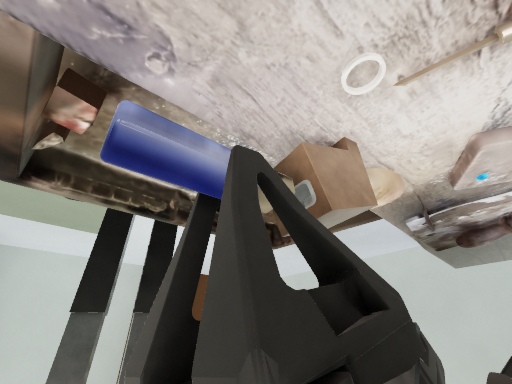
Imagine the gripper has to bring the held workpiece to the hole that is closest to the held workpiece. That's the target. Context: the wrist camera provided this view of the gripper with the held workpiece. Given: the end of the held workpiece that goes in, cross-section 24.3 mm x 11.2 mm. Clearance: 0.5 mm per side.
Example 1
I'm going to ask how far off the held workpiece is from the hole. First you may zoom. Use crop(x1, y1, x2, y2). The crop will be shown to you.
crop(60, 50, 350, 340)
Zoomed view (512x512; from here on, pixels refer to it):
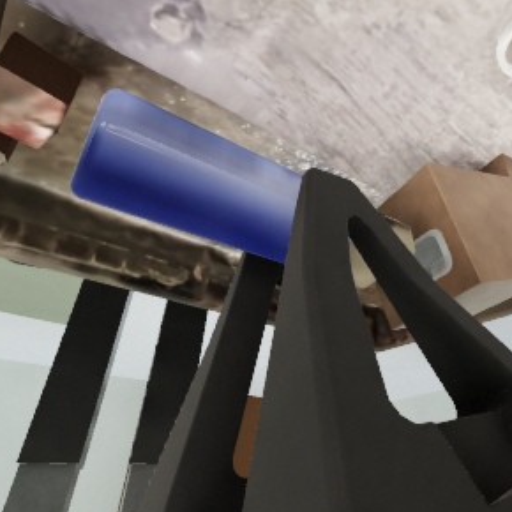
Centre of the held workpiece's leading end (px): (387, 258)
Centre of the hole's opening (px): (412, 267)
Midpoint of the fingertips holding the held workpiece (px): (300, 206)
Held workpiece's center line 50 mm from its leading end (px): (233, 195)
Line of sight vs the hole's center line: 42 deg
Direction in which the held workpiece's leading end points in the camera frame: [0.77, 0.30, 0.57]
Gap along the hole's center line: 12 mm
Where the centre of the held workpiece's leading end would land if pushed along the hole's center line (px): (414, 257)
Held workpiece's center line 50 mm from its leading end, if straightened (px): (225, 264)

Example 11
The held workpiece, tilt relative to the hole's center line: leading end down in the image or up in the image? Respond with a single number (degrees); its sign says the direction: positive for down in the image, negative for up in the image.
+18

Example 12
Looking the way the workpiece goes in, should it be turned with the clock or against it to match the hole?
With it

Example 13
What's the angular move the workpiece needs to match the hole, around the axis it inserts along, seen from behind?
4 degrees clockwise

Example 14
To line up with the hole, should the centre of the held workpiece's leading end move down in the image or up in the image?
Down

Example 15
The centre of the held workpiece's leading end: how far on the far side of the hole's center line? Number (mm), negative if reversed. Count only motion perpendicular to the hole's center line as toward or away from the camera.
-1
